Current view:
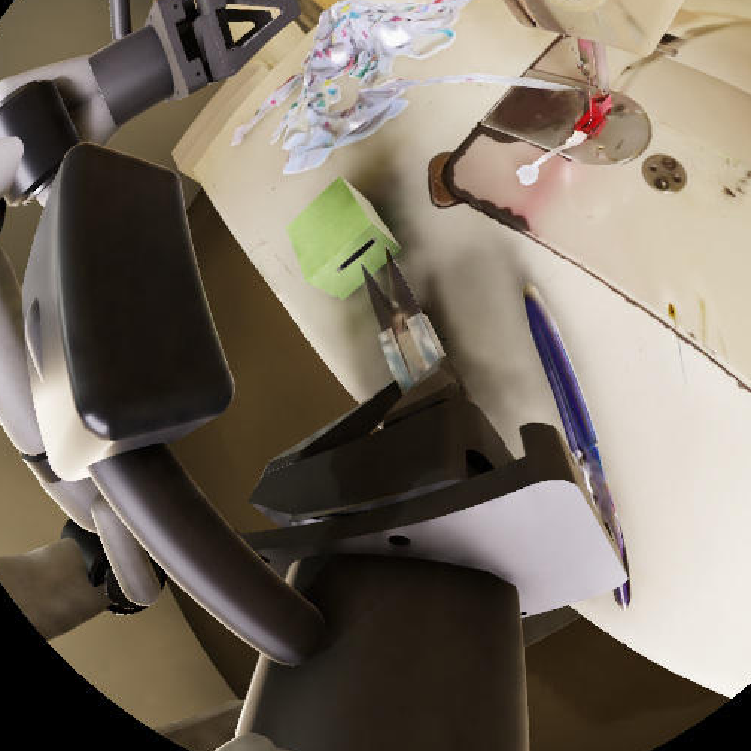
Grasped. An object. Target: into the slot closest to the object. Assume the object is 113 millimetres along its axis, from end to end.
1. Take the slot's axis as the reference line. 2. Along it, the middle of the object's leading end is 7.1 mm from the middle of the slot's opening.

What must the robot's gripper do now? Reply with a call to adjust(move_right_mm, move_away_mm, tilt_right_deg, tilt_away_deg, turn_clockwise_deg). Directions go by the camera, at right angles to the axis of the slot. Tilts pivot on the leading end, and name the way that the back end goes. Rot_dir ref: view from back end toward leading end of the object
adjust(-7.6, 2.1, 7, -11, 0)

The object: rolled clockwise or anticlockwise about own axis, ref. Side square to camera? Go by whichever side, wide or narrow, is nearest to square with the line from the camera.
anticlockwise

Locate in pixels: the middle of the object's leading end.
(373, 254)

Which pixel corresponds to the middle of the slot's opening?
(357, 255)

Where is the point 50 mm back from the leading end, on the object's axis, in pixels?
(410, 341)

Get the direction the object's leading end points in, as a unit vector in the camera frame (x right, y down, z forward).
[-0.39, -0.86, 0.32]

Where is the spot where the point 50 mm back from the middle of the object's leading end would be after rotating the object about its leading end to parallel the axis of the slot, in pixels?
(418, 329)

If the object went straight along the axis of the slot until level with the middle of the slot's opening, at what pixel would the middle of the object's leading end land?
(368, 245)

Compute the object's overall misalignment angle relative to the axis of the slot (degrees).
13.3°
